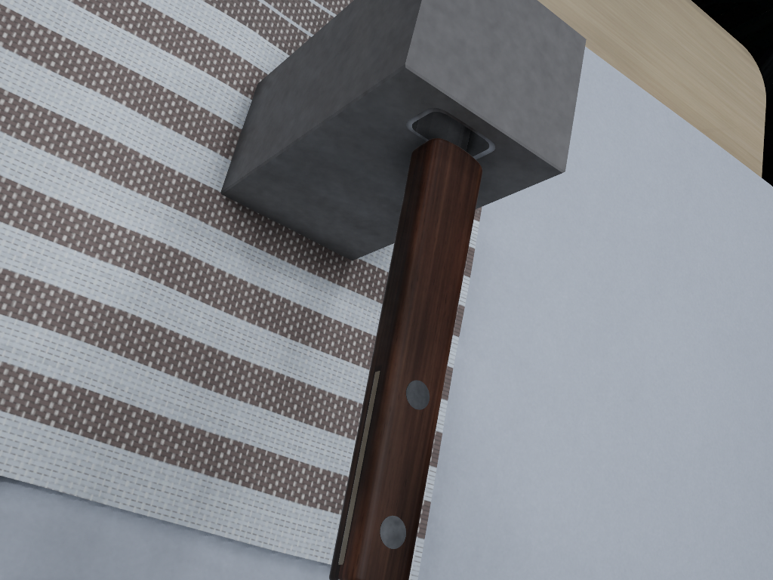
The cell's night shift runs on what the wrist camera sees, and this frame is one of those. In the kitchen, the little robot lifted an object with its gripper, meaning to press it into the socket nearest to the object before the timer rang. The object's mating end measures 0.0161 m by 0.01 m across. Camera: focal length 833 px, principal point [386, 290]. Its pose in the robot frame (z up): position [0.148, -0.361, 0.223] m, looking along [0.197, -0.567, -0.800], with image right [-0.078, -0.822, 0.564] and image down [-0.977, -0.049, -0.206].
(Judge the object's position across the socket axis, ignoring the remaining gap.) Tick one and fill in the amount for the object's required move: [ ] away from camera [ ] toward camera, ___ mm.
Toward camera, 2.5 mm
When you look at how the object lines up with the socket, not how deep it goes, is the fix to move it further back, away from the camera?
No
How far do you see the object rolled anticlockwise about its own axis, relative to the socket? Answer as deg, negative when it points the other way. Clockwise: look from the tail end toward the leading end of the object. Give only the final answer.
0
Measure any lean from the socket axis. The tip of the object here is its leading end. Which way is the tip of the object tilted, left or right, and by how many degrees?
Left, 2 degrees
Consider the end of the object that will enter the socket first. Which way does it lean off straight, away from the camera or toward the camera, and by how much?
Away from the camera, 4°
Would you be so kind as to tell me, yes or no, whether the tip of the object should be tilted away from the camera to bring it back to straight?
No
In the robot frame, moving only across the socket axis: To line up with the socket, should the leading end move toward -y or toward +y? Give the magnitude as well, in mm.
1.6 mm +y
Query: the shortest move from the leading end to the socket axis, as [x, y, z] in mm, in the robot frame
[0.6, 1.6, 1.9]
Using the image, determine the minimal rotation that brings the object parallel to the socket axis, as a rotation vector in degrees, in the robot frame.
[-1, -4, 1]
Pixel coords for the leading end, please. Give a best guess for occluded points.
[448, 154]
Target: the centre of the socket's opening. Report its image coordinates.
[450, 136]
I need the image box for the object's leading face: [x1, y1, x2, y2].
[416, 132, 480, 174]
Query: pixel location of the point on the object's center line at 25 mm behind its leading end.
[431, 245]
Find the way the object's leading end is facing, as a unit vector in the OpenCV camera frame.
[0.19, -0.88, 0.45]
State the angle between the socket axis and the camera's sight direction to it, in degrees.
56
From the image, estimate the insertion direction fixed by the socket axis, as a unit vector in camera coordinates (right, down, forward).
[0.22, -0.90, 0.38]
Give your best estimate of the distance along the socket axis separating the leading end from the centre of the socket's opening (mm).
3.3
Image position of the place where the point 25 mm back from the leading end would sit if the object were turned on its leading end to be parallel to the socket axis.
[427, 248]
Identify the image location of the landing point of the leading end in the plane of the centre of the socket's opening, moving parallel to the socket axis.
[451, 142]
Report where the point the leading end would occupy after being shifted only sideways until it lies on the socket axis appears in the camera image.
[448, 147]
